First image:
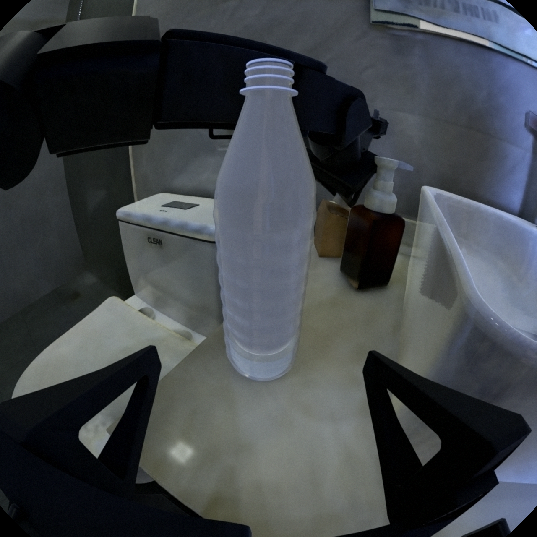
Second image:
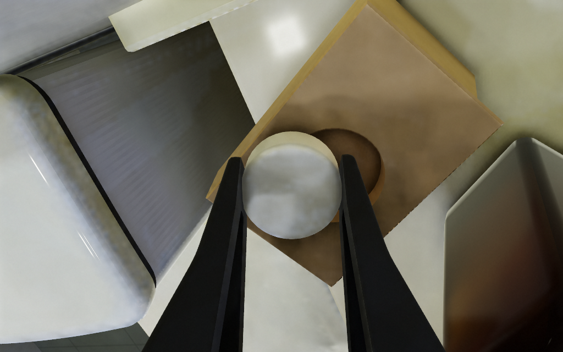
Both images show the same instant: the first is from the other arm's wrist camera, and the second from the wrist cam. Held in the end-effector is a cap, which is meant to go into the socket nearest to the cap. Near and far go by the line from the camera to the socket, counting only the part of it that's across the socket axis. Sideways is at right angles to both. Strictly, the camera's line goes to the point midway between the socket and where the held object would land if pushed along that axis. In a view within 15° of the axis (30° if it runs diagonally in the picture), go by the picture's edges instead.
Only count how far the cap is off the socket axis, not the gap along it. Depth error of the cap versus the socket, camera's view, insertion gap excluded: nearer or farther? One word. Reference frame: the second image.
nearer
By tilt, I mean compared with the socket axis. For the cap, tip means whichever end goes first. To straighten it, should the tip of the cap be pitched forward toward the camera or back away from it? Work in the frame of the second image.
The tip should be pitched forward toward the camera.
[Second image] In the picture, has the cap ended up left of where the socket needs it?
Yes
